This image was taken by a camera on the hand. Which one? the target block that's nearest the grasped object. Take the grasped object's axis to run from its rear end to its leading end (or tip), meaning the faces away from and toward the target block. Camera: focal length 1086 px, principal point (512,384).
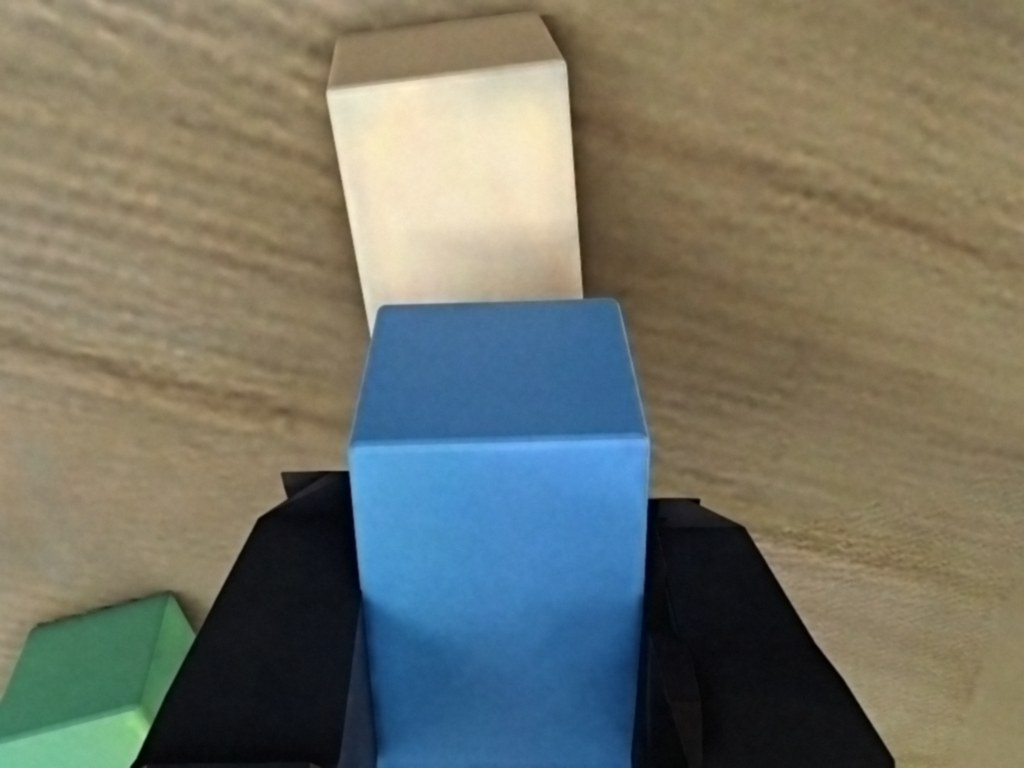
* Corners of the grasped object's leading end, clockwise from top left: (376,298), (633,296), (610,681), (404,683)
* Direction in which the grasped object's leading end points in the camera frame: [-0.01, -0.50, 0.87]
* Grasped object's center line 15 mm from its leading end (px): (507,591)
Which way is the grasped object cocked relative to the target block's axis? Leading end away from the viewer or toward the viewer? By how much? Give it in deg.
1° away
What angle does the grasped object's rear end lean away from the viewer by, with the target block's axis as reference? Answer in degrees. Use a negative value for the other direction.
-1
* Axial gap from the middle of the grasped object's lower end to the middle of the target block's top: 25 mm
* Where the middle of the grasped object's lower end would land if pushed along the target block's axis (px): (490,406)
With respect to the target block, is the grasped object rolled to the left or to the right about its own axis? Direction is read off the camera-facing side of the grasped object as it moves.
Right
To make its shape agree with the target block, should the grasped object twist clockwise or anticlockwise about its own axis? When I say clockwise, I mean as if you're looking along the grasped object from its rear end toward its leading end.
Anticlockwise
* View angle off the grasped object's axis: 37°
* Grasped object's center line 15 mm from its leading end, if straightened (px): (518,591)
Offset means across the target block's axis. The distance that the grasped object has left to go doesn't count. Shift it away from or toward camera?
Toward
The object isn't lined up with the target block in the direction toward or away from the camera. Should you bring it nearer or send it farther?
Nearer
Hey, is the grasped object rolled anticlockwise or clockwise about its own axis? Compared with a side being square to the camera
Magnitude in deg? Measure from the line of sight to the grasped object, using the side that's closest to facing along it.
0°
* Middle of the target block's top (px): (474,297)
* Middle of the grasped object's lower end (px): (506,510)
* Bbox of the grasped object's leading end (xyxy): [376, 296, 633, 683]
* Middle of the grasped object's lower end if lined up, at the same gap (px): (487,389)
